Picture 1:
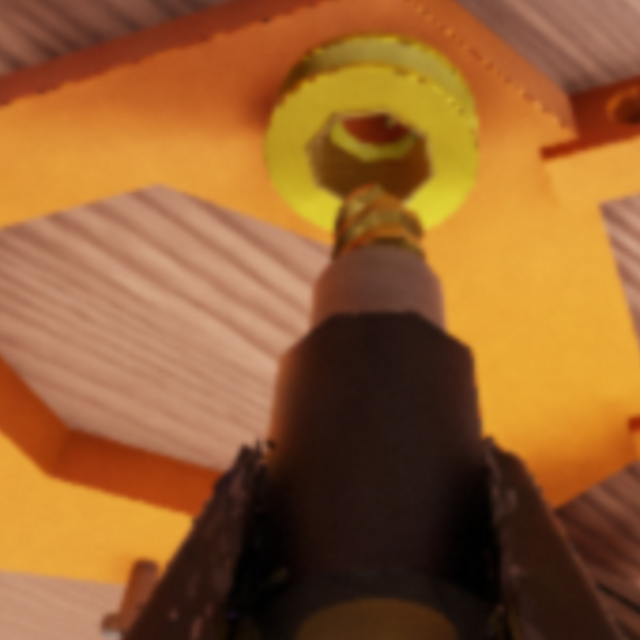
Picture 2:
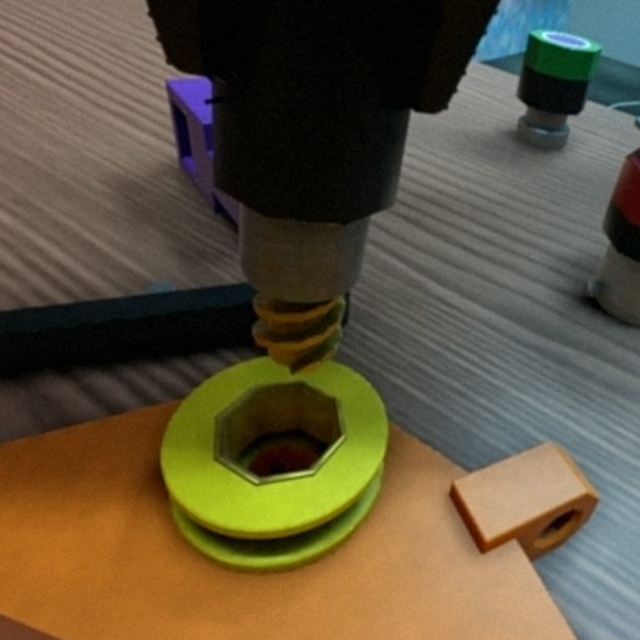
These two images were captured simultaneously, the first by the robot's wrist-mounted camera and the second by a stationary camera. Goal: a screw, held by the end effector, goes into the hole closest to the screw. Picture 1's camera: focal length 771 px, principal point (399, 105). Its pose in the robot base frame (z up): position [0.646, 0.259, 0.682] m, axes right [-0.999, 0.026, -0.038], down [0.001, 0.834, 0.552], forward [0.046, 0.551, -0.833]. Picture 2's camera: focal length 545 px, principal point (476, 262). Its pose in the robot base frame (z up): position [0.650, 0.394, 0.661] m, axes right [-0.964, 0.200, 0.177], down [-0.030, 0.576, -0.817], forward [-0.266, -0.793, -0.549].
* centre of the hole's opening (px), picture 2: (281, 426)
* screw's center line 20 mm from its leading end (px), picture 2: (305, 236)
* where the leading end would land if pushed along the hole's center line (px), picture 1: (384, 151)
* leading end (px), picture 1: (378, 214)
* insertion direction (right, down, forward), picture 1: [0.04, -0.55, 0.83]
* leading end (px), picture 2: (296, 350)
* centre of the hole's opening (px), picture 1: (370, 162)
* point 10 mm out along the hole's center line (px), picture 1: (365, 204)
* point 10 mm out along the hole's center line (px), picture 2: (280, 382)
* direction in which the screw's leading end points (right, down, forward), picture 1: [-0.02, -0.52, 0.85]
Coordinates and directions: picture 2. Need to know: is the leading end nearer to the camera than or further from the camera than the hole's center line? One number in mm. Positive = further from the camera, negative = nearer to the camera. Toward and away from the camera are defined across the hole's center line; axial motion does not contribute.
2.0
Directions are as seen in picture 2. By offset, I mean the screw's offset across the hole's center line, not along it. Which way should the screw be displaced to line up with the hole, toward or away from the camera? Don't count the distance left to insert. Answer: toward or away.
toward
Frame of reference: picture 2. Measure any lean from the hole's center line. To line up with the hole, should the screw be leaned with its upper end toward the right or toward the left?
Its upper end should be leaned toward the left.
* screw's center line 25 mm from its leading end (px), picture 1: (377, 357)
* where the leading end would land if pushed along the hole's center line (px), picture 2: (296, 414)
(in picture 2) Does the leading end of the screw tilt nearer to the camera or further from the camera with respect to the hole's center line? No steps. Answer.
nearer
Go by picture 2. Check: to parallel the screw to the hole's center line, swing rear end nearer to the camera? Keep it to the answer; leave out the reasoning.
yes
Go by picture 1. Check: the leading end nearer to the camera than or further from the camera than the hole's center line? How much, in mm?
nearer, 2.4 mm
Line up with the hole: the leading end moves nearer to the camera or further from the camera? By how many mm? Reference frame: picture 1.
further, 2.4 mm
